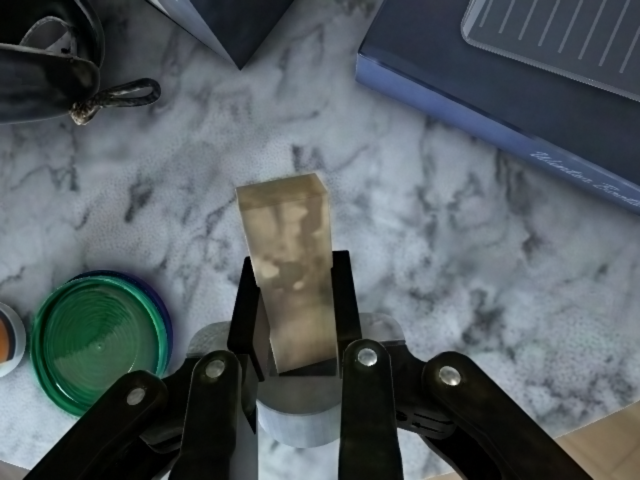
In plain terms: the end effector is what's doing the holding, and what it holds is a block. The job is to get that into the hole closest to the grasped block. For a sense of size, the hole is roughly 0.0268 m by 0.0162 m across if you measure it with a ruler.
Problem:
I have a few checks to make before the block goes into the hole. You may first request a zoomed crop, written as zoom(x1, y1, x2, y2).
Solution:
zoom(130, 100, 470, 440)
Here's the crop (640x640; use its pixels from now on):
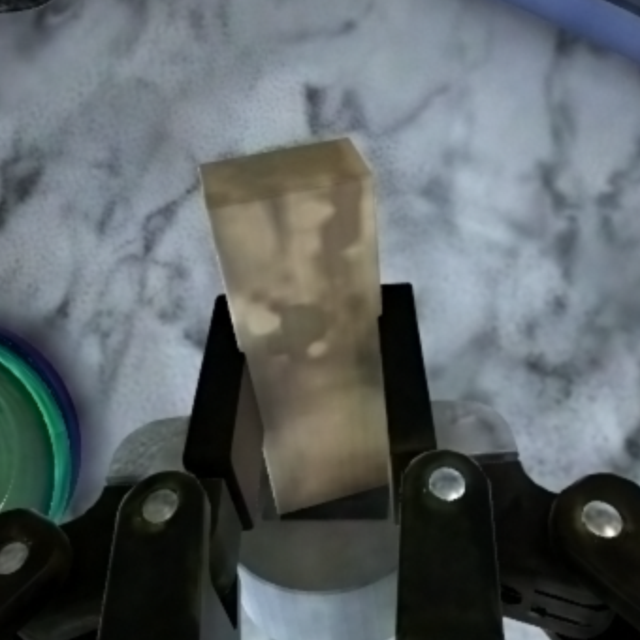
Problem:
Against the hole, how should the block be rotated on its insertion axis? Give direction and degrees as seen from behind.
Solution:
Clockwise 18.9°
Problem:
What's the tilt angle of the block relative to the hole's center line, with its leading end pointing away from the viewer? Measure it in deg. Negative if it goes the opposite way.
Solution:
5.4
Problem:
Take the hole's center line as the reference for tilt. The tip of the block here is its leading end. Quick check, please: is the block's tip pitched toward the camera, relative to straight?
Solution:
No
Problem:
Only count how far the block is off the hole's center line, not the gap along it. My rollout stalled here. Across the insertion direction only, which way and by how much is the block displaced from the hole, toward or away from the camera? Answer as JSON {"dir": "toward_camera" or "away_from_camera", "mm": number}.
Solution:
{"dir": "away_from_camera", "mm": 3}
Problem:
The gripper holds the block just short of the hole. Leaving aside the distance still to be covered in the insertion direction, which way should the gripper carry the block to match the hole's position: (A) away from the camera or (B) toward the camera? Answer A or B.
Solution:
B
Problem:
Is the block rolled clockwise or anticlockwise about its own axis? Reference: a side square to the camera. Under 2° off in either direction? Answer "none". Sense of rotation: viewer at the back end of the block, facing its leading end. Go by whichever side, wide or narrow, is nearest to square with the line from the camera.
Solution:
anticlockwise
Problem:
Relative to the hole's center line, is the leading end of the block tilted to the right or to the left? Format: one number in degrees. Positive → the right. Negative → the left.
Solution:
-0.6
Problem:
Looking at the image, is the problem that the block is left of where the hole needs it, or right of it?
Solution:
It's right of it.
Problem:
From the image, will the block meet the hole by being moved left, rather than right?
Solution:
Yes
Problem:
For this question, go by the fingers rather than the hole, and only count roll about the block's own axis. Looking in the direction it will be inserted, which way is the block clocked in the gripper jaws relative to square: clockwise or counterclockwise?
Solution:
Counterclockwise
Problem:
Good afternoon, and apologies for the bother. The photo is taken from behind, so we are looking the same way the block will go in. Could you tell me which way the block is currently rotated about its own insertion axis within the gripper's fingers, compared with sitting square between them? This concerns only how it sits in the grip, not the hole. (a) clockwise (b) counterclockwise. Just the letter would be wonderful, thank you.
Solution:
b
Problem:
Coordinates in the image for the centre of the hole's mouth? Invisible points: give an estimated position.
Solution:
(328,488)
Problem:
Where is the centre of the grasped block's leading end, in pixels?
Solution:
(329,472)
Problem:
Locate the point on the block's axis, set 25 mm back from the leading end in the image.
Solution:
(317,394)
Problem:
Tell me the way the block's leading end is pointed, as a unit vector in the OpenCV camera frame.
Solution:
[0.07, 0.81, 0.59]
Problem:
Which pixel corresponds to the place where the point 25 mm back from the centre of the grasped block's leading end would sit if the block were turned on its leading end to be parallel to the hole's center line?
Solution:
(314,386)
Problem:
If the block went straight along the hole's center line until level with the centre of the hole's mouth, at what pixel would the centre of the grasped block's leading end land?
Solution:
(329,477)
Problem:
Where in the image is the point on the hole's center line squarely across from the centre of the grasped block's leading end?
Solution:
(327,483)
